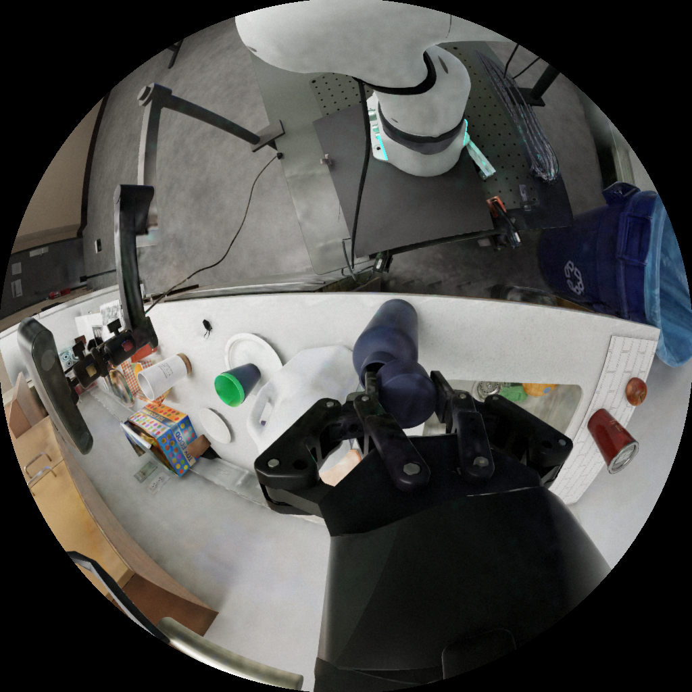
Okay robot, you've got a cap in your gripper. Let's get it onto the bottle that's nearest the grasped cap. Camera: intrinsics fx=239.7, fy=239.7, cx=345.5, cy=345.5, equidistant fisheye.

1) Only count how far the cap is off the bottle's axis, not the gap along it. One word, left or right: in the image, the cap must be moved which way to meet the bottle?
left
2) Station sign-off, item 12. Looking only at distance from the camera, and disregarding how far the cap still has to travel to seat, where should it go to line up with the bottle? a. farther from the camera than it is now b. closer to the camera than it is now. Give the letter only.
a
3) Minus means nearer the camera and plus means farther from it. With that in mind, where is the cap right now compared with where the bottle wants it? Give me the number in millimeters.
-18.5 mm
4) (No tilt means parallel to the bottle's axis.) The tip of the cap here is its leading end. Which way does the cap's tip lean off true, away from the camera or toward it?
Away
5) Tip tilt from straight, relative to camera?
7° away from the camera.
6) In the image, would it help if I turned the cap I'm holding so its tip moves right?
Yes
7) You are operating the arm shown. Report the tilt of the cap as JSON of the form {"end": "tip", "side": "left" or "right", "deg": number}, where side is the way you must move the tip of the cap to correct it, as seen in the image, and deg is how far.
{"end": "tip", "side": "right", "deg": 12}
